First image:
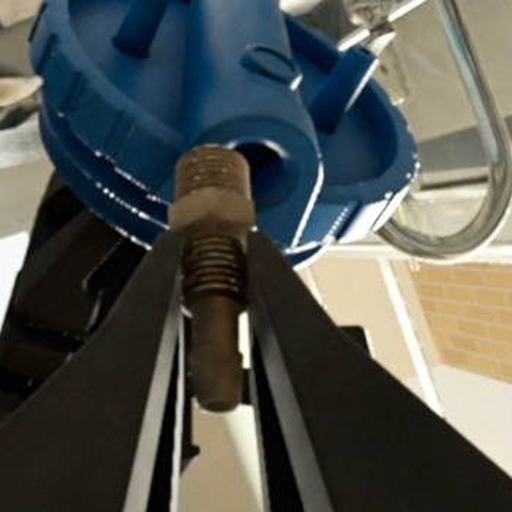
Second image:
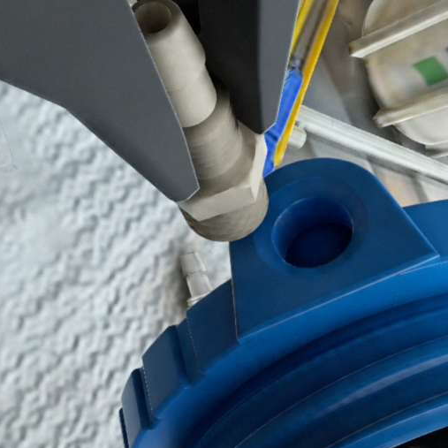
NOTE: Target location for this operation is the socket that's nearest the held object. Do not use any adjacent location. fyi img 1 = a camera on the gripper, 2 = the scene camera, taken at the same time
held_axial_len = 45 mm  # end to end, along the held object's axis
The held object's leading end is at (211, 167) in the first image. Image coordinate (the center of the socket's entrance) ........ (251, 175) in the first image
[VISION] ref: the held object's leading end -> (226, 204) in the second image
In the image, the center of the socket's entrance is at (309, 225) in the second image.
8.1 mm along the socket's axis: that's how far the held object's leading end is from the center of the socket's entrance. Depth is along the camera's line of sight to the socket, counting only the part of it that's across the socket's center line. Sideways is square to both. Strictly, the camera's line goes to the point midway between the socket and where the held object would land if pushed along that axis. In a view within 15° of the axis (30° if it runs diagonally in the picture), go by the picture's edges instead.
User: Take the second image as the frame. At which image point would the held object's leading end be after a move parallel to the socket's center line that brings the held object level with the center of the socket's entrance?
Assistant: (242, 231)

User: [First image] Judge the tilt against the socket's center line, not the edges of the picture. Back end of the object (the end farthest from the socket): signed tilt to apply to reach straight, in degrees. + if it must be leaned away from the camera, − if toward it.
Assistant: -13°

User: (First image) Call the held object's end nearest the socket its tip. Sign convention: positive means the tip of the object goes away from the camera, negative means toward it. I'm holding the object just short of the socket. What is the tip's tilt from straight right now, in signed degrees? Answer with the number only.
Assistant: -13

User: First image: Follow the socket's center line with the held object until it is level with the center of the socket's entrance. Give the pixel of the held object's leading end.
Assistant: (211, 142)

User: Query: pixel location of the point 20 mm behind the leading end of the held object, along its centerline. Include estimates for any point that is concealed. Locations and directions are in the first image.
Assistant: (214, 258)

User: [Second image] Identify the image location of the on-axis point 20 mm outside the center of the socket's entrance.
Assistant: (275, 150)

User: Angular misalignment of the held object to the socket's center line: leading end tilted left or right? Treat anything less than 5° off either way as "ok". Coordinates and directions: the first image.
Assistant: ok

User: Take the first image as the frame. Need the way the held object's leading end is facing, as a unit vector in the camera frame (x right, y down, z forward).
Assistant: [0.02, -0.70, 0.71]

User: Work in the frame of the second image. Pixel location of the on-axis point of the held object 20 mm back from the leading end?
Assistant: (199, 138)

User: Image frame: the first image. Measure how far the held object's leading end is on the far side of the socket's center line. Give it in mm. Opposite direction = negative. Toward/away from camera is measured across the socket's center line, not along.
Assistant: -8

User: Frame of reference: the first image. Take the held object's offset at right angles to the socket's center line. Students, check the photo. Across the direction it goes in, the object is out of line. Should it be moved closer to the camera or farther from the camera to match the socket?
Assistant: Farther

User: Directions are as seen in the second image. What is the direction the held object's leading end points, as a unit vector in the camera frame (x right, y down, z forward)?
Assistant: [0.00, 0.34, 0.94]

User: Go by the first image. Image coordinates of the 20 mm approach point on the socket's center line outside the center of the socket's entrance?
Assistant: (257, 244)

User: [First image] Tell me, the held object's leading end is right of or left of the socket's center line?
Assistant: Left

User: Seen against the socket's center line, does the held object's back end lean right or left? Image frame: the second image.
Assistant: Right

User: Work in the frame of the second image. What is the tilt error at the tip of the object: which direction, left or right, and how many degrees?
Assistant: Left, 5°

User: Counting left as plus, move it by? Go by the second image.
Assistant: -10 mm
